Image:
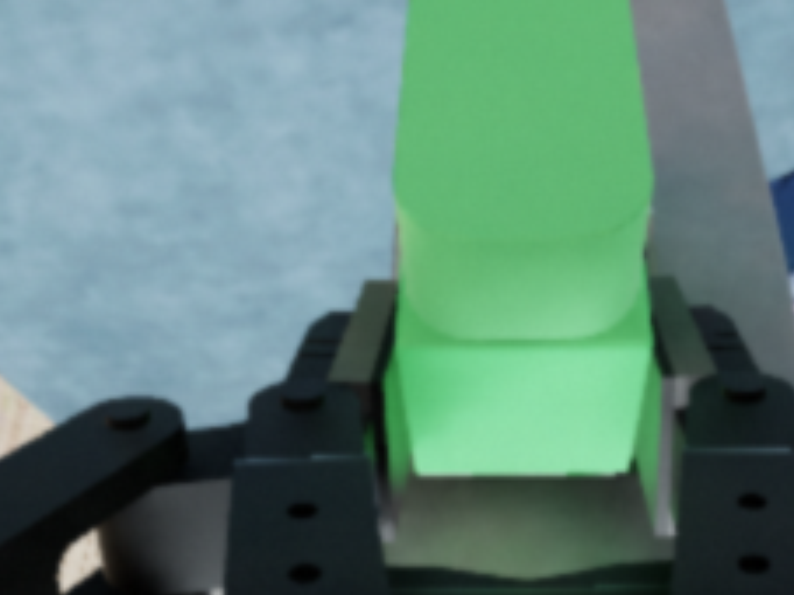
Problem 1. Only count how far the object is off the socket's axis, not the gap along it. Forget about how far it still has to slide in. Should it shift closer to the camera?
No
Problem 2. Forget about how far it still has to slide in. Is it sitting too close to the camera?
Yes
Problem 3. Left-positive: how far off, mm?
7.8 mm
